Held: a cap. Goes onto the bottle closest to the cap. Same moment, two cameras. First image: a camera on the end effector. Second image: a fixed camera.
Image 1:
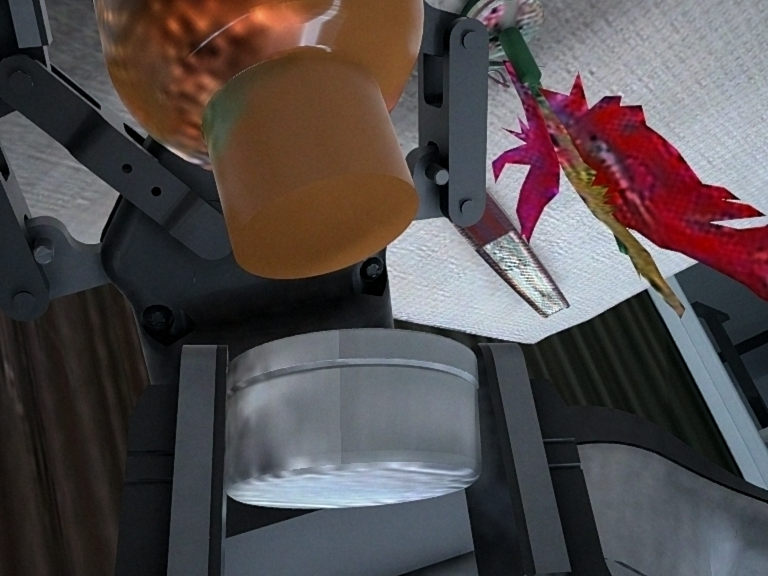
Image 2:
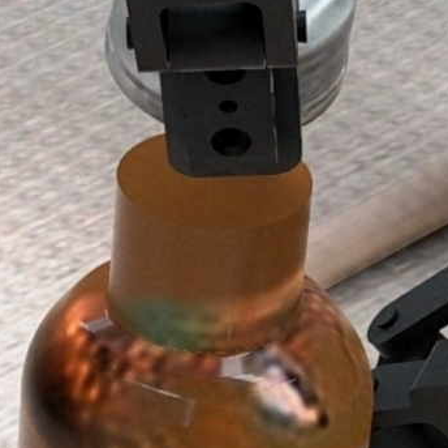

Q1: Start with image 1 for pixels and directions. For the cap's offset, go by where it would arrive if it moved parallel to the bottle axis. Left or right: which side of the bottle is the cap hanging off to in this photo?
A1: left

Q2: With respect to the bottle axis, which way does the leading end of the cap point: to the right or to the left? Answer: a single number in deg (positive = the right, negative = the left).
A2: 15

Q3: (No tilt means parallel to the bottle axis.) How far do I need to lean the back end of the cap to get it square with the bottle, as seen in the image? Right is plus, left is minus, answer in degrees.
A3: 15°

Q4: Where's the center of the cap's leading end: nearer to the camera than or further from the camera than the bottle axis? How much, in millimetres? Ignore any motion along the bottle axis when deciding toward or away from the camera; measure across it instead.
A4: 0.7 mm nearer

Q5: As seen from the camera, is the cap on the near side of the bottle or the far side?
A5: near
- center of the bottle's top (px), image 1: (328, 230)
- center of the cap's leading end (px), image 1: (351, 371)
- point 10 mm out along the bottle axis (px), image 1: (345, 279)
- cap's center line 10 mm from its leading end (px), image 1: (354, 431)
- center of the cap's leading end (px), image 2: (225, 56)
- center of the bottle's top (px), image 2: (214, 177)
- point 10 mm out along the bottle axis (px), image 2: (218, 127)
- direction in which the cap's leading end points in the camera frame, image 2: [-0.12, 0.71, 0.70]
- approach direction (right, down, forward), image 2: [-0.06, 0.86, 0.50]
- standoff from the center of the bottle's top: 26.1 mm
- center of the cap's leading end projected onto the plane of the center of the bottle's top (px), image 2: (216, 189)
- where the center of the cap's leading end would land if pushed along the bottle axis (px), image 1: (306, 235)

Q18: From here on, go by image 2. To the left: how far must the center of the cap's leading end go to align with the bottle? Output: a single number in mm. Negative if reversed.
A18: 0.4

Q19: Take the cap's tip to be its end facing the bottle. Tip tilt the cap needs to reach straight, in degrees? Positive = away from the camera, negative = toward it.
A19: -14°

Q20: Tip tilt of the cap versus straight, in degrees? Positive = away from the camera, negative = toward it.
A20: +14°
